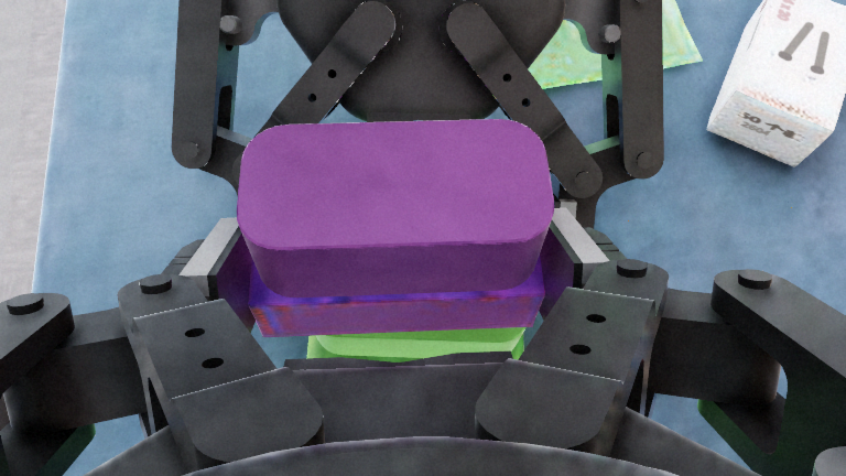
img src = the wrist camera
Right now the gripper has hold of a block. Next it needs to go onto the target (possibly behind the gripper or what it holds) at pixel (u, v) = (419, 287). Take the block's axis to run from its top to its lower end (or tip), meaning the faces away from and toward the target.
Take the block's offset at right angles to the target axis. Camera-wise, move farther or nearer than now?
Farther
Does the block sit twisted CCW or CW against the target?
It sits twisted 4° CCW.
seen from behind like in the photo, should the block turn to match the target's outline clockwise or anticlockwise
clockwise
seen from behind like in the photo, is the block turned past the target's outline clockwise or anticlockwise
anticlockwise
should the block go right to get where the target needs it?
yes
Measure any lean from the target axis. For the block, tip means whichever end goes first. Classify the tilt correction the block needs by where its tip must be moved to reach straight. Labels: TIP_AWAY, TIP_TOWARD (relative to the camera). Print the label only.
TIP_AWAY
